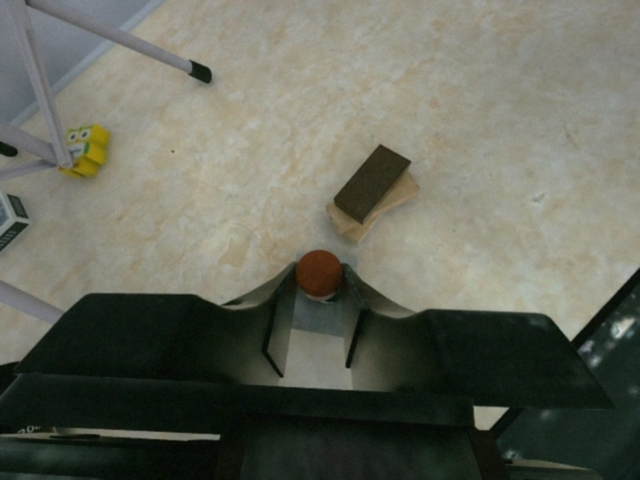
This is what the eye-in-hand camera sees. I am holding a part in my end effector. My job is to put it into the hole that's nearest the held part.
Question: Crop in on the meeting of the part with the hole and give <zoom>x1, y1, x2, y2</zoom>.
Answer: <zoom>270, 220, 370, 320</zoom>
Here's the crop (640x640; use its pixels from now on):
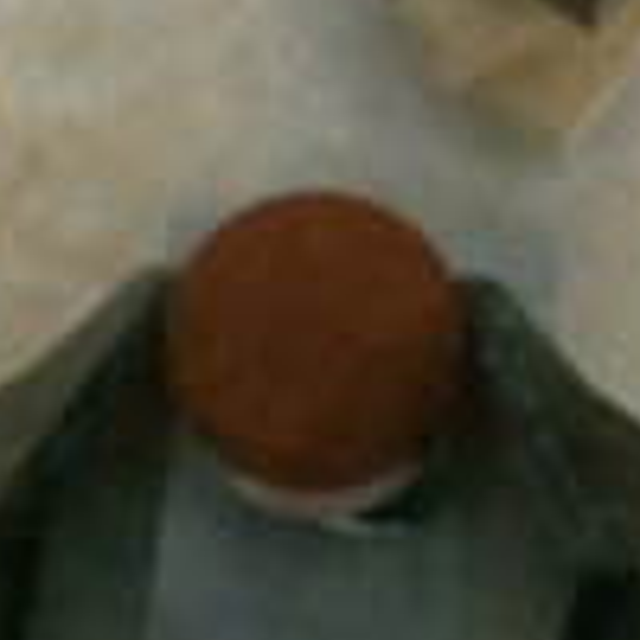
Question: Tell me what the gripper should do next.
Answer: Tilt the part's tail end 9 deg to the left and 7 deg toward the bottom of the picture, pivoting on its leading end. Shift the part 4.3 mm to the right and 1.2 mm toward the bottom of the picture. Then slide it straight in.
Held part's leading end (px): (318, 388)
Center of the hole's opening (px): (365, 401)
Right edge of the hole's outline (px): (491, 400)
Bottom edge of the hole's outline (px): (366, 532)
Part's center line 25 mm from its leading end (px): (315, 343)
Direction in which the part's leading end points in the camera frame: [0.01, 0.37, 0.93]
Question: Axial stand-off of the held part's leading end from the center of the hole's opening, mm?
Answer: Hard to tell from nearly end-on: probably 0 to 16 mm. A side view would help.
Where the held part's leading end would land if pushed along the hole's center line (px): (331, 392)
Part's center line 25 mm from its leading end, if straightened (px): (273, 374)
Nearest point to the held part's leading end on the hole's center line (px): (354, 398)
